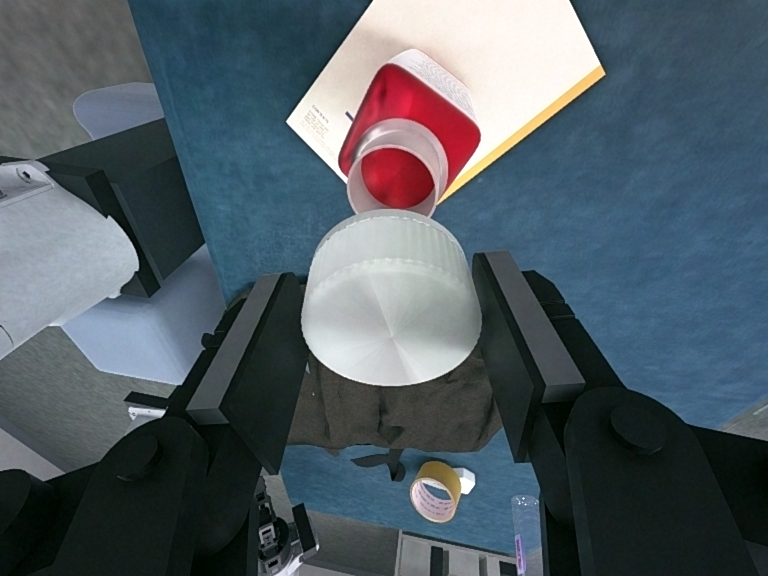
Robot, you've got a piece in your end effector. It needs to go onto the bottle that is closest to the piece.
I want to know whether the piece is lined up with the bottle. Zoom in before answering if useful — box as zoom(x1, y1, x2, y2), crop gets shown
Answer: zoom(230, 80, 570, 420)
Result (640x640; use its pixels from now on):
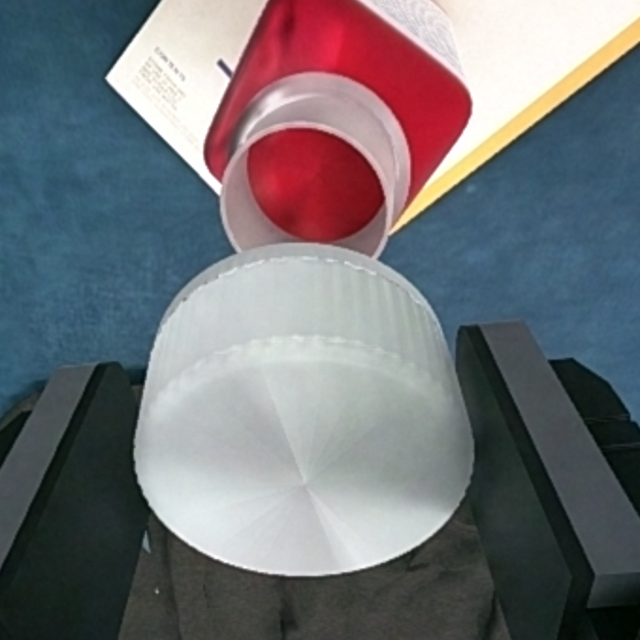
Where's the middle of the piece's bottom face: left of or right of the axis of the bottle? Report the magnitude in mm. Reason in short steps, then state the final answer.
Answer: Leading end at [300, 376], bottle at [304, 213]
Gap along the axis ≈ 47.0 mm
Pushed straight on, it lands at [336, 233]
Its miss has a component of 36.0 px right
Scale that way ≈ 5.05 px/mm
Offset = 36.0 / 5.05 = 7.1 mm
Answer: right, 7.1 mm
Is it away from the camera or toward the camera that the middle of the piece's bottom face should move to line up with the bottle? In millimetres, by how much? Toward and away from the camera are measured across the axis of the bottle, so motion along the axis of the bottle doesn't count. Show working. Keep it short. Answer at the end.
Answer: Leading end at [300, 376], bottle at [304, 213]
Gap along the axis ≈ 47.0 mm
Pushed straight on, it lands at [336, 233]
Its miss has a component of 9.1 px away from the camera
Scale that way ≈ 4.76 px/mm
Offset = 9.1 / 4.76 = 1.9 mm
Answer: toward, 1.9 mm
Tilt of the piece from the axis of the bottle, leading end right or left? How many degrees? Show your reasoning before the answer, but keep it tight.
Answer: Leading end at [300, 376]
10 mm back along its center line: [301, 424]
If it were straight, that would be at [288, 423]
The difference has a component of 12.8 px right
At about 7.8 px/mm, that's 12.8 / 7.8 = 1.6 mm
Its back end leans asin(1.6 / 10) = 9° that way, so its leading end points left
Answer: left, 9°
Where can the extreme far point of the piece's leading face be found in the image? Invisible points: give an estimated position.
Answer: [268, 473]
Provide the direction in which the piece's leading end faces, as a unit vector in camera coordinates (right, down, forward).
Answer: [0.00, -0.64, 0.77]
